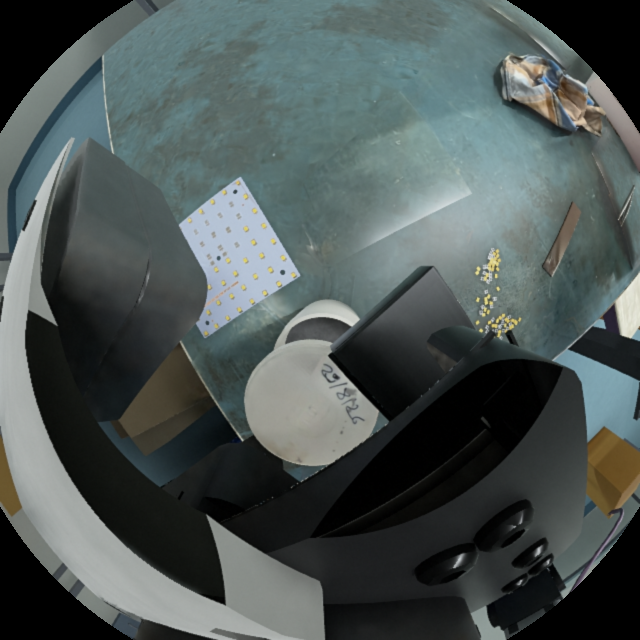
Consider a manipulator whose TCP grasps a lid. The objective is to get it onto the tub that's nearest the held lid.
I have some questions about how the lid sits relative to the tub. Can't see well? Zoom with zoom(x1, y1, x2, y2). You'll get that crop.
zoom(180, 230, 450, 500)
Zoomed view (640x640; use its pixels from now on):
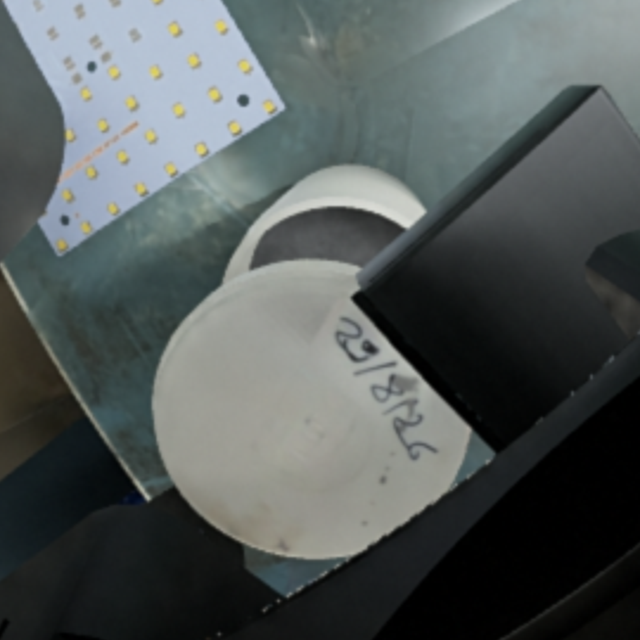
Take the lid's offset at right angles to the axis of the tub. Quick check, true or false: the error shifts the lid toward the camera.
False
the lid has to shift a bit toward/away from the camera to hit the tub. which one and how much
toward, 15.9 mm
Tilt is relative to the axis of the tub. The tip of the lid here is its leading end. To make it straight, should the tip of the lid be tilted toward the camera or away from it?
The tip should be tilted 3.3° toward the camera.
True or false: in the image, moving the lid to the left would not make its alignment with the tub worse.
False
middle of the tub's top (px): (338, 317)
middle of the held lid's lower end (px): (313, 403)
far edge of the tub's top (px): (316, 421)
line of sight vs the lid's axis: 25.3 deg
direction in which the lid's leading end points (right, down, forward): [0.03, -0.12, 0.99]
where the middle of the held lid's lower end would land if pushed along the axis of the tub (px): (318, 380)
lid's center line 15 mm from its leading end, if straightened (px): (304, 440)
